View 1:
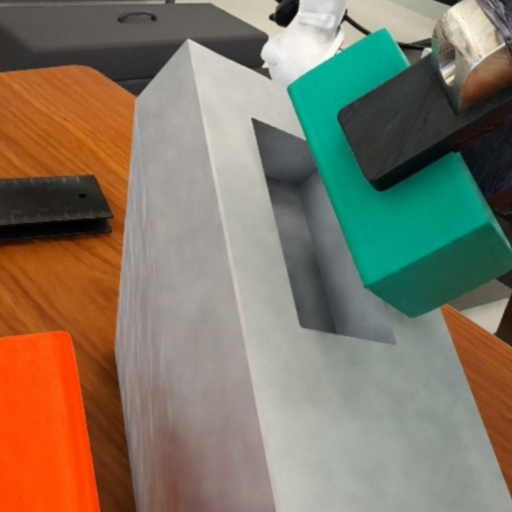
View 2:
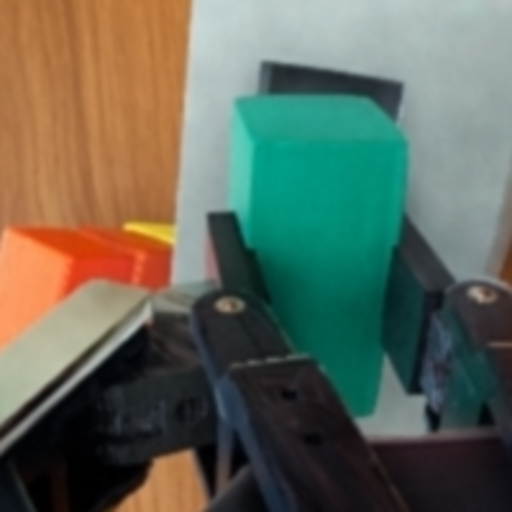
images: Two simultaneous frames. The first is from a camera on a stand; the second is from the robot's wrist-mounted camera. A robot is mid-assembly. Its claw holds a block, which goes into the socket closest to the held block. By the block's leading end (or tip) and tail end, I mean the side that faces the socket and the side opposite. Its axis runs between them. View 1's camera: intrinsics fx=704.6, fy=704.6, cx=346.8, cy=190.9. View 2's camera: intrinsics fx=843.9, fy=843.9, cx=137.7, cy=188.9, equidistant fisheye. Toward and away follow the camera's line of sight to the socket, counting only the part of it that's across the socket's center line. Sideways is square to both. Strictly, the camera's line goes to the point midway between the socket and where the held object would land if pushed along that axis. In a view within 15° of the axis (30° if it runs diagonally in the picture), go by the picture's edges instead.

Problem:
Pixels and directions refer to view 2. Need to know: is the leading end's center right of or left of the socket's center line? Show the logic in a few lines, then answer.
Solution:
Leading end at (292, 228), socket at (313, 203)
Gap along the axis ≈ 12.2 mm
Pushed straight in, it lands at (300, 206)
Its miss has a component of 11.4 px left
Scale that way ≈ 4.39 px/mm
Offset = 11.4 / 4.39 = 2.6 mm
=> left
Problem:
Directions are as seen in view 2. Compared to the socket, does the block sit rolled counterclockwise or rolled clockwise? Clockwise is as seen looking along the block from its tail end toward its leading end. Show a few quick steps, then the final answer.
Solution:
Across its leading end, its midline runs from (225, 230) to (357, 227)
Matched to the socket, that would run from (226, 225) to (356, 231)
So it's rolled about 4° counterclockwise
=> counterclockwise
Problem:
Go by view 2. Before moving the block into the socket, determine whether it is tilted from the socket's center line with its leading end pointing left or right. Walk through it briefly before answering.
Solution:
Leading end at (292, 228)
20 mm back along its center line: (310, 271)
If it were straight, that would be at (276, 272)
The difference has a component of 31.4 px right
At about 5.14 px/mm, that's 31.4 / 5.14 = 6.1 mm
Its tail end leans asin(6.1 / 20) = 18° that way, so its leading end points left
=> left
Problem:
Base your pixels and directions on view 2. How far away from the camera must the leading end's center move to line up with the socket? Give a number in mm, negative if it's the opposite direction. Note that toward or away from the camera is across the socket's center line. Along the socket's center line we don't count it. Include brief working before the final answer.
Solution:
View 2: leading end at (292, 228), socket at (313, 203)
View 1: leading end at (346, 199), socket at (320, 226)
Let g be the gap along the axis, d the offset away from view 2's camera, and s the offset to the right in view 2
s ≈ -2.6 mm
In view 2 it looks 6.5 mm out along the axis: 0.42 g + 0.91 d + 0.01 s = 6.5
In view 1 it looks 8.9 mm out along the axis: 0.85 g - 0.39 d + 0.34 s = 8.9
Solving: g = 12.2 mm, d = 1.5 mm
=> -1.5
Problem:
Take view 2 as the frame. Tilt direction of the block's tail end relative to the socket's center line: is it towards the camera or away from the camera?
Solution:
towards
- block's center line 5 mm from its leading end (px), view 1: (363, 189)
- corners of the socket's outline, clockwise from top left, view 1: (249, 115), (334, 152), (397, 345), (300, 327)
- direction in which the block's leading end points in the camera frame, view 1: [-0.85, 0.49, 0.20]
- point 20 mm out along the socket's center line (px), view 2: (300, 242)
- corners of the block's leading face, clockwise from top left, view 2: (229, 94), (368, 94), (344, 344), (221, 348)
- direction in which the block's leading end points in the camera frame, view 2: [-0.01, -0.37, 0.93]
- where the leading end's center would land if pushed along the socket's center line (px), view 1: (313, 227)
